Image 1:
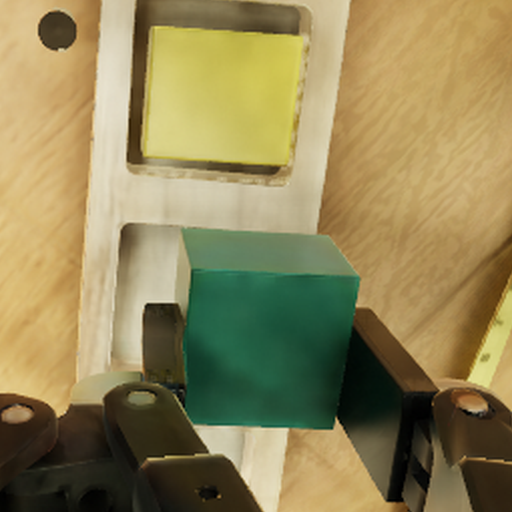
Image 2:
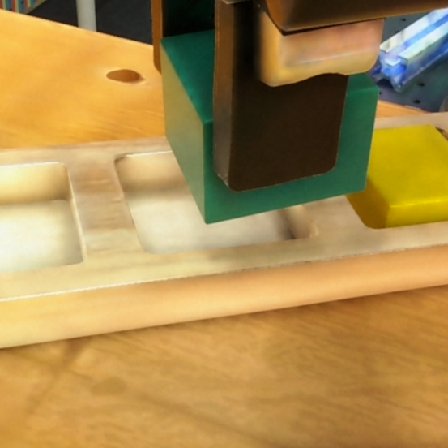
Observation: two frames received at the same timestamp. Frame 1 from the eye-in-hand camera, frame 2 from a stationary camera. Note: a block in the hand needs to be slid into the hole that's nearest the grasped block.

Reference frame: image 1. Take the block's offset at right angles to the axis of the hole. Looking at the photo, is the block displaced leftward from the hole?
No
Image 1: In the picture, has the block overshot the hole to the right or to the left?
It has overshot to the right.
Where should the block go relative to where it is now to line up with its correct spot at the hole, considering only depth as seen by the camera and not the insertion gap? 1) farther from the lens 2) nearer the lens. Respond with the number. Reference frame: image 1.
1
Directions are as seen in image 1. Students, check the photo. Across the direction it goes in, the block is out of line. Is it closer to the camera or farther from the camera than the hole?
Closer
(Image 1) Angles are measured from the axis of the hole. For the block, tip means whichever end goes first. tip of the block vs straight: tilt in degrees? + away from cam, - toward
-7°
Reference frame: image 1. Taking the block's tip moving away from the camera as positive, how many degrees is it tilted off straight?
-7°
